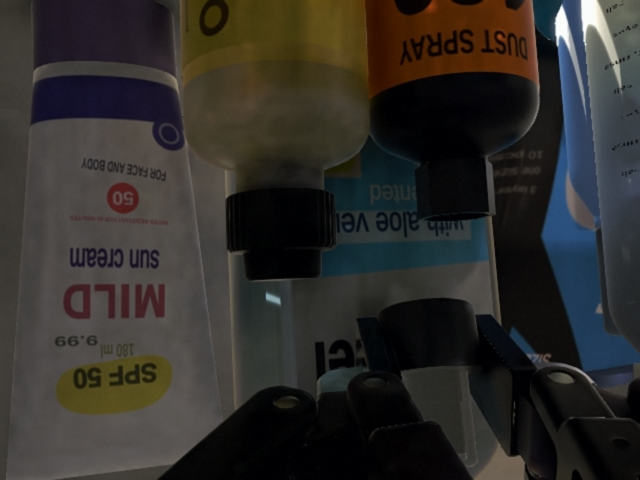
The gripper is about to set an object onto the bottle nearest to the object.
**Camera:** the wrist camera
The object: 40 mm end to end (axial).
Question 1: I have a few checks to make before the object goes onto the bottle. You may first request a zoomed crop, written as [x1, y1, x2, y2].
[280, 120, 640, 480]
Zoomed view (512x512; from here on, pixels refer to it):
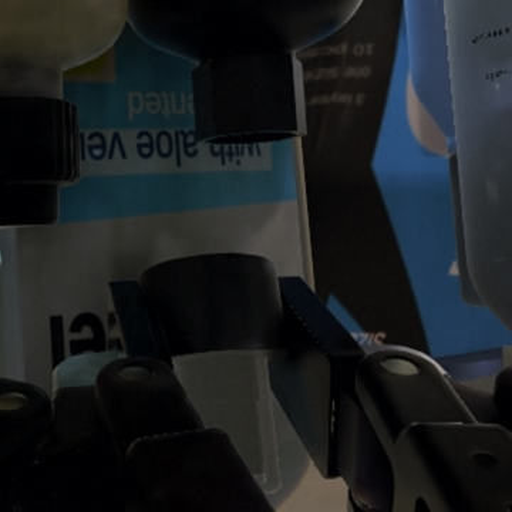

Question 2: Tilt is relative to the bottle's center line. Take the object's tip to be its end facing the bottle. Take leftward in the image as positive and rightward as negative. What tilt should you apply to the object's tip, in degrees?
-4°

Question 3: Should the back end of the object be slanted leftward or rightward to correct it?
It should be slanted leftward.

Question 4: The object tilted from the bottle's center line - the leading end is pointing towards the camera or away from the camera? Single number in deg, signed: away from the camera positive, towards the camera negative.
16

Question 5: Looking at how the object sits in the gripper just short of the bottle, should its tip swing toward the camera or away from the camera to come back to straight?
Its tip should swing 16° toward the camera.

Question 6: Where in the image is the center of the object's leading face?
[205, 270]

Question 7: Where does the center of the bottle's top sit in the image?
[251, 138]

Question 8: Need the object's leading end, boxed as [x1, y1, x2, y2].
[137, 251, 274, 286]

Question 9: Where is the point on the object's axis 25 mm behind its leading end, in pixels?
[222, 405]

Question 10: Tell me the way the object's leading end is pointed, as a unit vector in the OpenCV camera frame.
[-0.06, -0.93, 0.36]

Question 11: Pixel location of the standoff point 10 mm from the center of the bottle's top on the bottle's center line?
[254, 190]

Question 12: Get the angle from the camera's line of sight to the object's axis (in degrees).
76°

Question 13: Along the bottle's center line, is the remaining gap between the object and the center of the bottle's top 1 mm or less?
No

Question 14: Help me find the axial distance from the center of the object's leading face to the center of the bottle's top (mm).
24.7 mm

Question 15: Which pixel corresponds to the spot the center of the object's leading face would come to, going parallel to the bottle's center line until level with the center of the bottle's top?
[197, 142]

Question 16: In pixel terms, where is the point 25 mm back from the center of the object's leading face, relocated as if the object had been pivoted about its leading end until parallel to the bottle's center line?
[214, 403]
